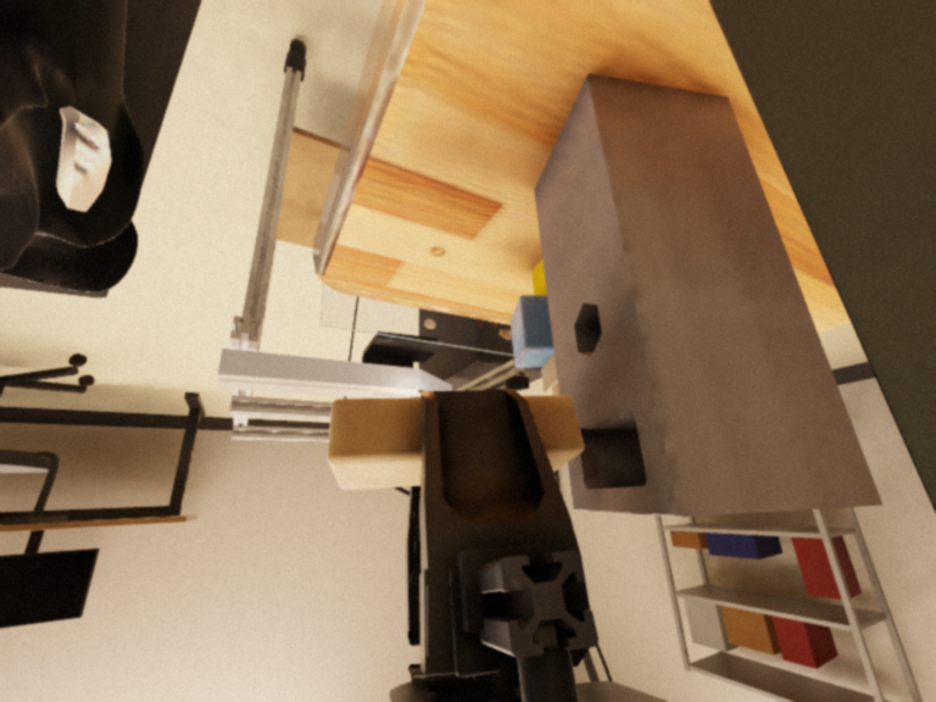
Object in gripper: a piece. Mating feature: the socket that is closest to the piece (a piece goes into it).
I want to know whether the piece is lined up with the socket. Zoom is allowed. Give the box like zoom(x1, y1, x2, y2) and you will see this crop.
zoom(300, 230, 730, 660)
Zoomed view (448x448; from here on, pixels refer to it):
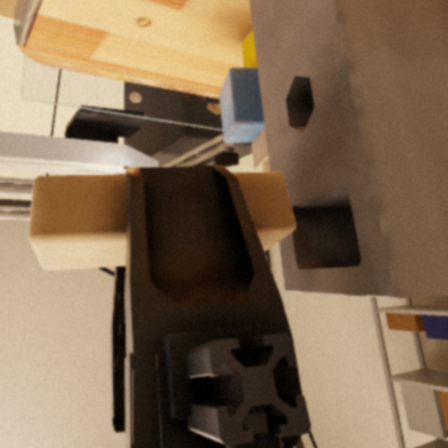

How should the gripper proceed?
Roll the piece 11 degrees clockwise, as seen from its rear end. Shift the piece 4.0 mm down in the image and 9.2 mm toward the camera. Then guide it straight in.

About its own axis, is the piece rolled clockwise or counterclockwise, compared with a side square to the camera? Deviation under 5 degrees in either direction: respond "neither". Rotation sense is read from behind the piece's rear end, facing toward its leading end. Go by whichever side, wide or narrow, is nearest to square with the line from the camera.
Counterclockwise
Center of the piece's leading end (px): (271, 217)
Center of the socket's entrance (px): (319, 232)
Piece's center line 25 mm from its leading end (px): (182, 220)
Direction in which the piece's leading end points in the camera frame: [0.98, 0.01, 0.19]
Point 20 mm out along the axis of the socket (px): (245, 233)

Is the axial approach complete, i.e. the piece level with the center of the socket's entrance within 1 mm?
No
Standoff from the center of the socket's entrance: 8.9 mm
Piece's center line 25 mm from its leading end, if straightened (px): (182, 218)
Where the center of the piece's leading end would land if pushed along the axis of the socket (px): (300, 216)
